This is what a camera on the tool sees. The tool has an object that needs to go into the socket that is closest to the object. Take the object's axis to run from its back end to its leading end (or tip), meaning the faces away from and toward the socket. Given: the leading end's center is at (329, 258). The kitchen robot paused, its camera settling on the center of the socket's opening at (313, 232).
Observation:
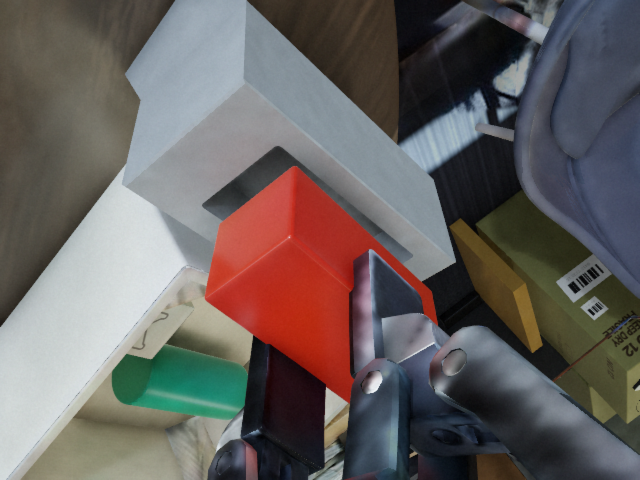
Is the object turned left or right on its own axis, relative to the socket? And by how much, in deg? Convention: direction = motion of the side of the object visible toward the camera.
0°
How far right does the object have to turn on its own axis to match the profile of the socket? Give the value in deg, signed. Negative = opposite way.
0
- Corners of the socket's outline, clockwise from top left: (199, 205), (278, 144), (415, 256), (340, 300)
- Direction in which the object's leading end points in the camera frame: [-0.01, -0.62, 0.78]
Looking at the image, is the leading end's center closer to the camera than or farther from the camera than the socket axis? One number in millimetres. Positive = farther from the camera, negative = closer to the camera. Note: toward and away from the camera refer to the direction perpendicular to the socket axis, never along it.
-0.5
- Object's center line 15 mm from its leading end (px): (330, 294)
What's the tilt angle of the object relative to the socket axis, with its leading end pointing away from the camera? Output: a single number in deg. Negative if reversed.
8
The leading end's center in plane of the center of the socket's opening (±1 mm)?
No
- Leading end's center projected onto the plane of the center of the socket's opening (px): (327, 229)
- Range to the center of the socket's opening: 19.4 cm
